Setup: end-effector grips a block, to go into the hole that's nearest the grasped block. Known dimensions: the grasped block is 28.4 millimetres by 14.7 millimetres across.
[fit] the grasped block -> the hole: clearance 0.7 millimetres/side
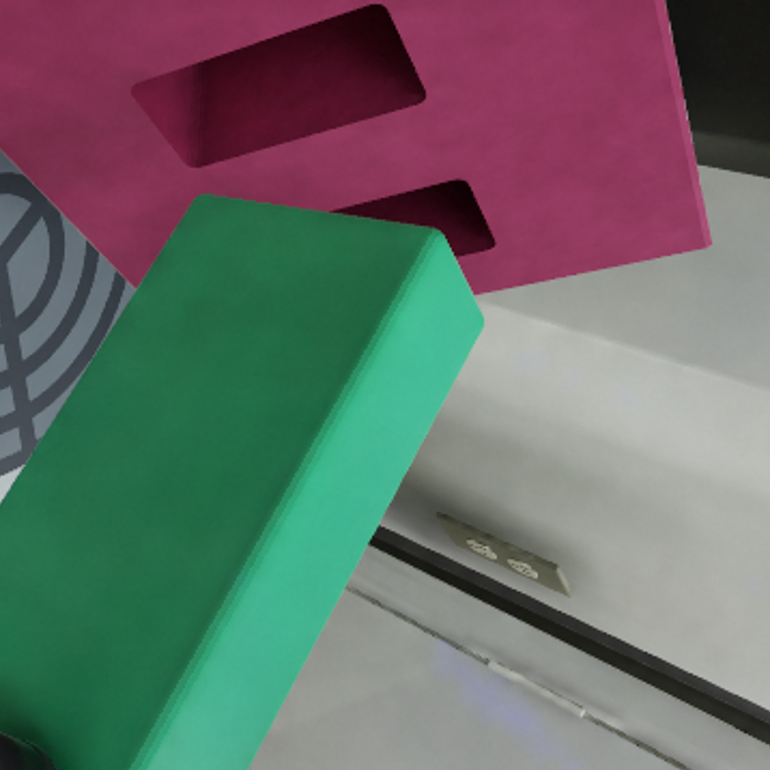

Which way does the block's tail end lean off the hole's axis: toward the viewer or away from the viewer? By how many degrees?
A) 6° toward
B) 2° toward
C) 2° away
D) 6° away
D
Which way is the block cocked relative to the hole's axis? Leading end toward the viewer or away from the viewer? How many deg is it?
Toward, 6°
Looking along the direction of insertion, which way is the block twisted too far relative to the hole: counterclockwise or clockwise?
counterclockwise
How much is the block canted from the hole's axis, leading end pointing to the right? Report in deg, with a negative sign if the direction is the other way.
27
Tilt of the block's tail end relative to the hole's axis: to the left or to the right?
Left
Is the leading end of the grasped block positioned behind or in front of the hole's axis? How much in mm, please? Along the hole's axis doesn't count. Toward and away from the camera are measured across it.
In front, 4.5 mm
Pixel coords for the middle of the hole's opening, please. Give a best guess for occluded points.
(276, 93)
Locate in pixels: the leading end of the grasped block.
(338, 250)
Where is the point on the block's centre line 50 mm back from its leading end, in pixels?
(68, 710)
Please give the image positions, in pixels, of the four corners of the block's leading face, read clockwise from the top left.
(195, 185), (446, 222), (493, 320), (255, 272)
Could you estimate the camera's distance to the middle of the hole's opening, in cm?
13.2 cm
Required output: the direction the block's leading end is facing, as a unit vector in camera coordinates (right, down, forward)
[0.51, -0.82, 0.26]
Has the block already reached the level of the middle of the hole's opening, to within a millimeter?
No
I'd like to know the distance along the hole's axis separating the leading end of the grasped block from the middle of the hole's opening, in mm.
24.3 mm
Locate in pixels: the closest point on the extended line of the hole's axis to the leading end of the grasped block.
(271, 276)
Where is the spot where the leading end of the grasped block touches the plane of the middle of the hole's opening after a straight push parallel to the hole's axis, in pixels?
(337, 62)
